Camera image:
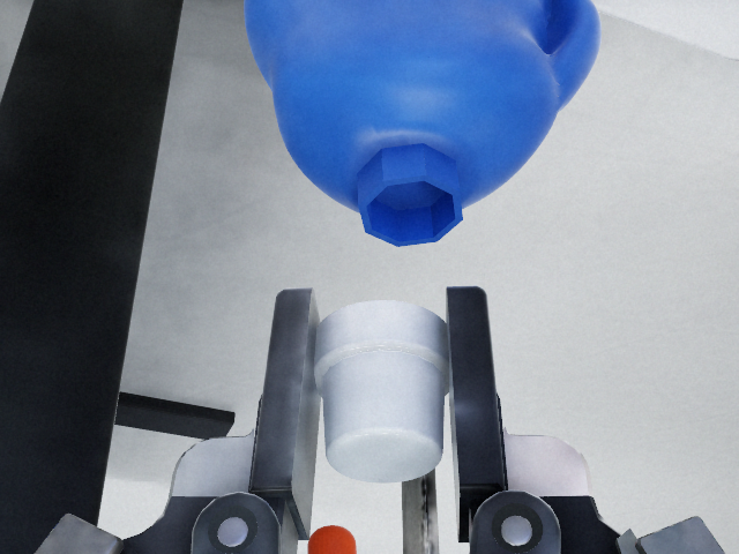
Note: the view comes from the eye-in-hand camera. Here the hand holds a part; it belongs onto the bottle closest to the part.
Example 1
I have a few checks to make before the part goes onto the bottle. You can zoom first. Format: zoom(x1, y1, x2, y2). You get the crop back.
zoom(100, 30, 560, 490)
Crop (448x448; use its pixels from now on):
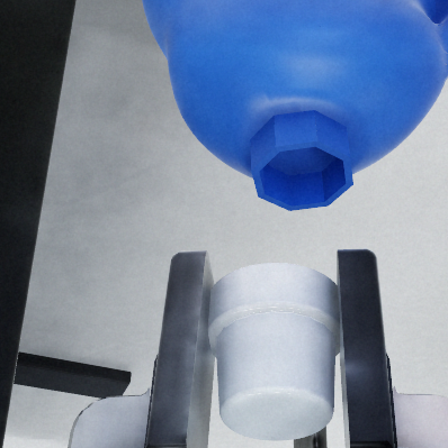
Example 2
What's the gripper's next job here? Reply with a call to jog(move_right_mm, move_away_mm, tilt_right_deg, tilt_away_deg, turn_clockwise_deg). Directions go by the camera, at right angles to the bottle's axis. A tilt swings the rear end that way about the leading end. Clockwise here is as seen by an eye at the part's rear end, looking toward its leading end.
jog(6.3, -11.1, 1, 1, 0)
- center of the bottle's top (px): (302, 178)
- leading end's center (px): (275, 301)
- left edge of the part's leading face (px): (207, 303)
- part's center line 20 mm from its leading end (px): (277, 398)
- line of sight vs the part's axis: 56 deg
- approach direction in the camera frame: [-0.02, -0.79, 0.61]
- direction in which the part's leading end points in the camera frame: [-0.01, -0.79, 0.62]
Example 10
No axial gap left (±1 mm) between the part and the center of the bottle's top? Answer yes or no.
no
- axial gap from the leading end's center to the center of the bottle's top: 20 mm
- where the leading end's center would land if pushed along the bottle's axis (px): (271, 216)
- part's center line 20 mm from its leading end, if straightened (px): (278, 399)
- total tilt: 1 deg
